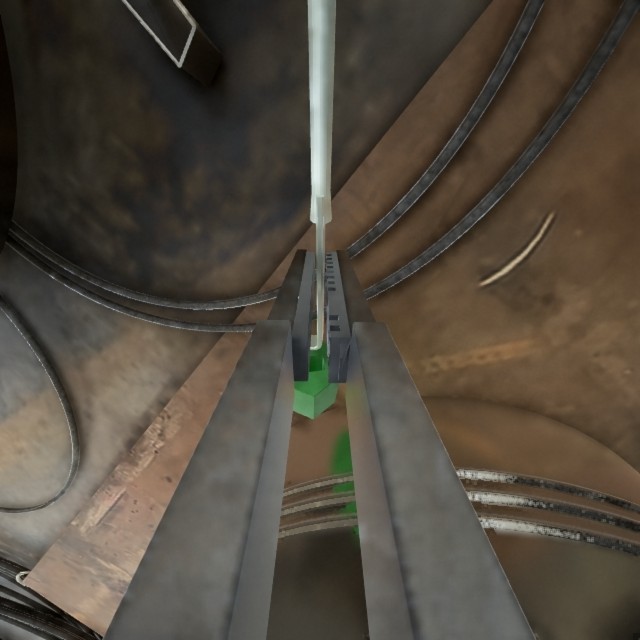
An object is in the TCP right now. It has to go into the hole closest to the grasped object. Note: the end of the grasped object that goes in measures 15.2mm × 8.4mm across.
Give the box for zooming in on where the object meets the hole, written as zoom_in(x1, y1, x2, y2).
zoom_in(250, 300, 350, 400)
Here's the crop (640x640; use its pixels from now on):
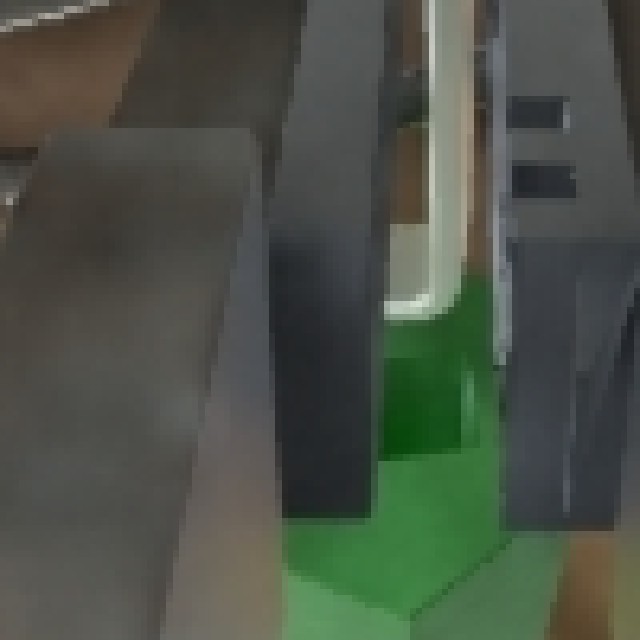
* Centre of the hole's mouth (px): (381, 410)
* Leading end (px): (367, 278)
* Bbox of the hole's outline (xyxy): [282, 350, 482, 473]
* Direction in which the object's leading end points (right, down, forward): [0.00, 0.68, 0.73]
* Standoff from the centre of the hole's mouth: 17 mm
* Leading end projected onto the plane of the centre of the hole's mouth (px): (370, 377)
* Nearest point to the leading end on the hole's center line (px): (379, 312)

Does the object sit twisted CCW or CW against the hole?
It sits twisted 15° CW.

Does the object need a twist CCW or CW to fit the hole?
It needs a 15° twist CCW.

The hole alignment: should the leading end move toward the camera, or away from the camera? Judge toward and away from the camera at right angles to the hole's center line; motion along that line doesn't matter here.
Toward

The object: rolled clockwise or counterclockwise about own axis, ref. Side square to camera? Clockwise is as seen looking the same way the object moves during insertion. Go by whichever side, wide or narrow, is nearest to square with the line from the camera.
Clockwise

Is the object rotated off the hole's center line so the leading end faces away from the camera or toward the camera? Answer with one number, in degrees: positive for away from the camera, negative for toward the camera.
-8
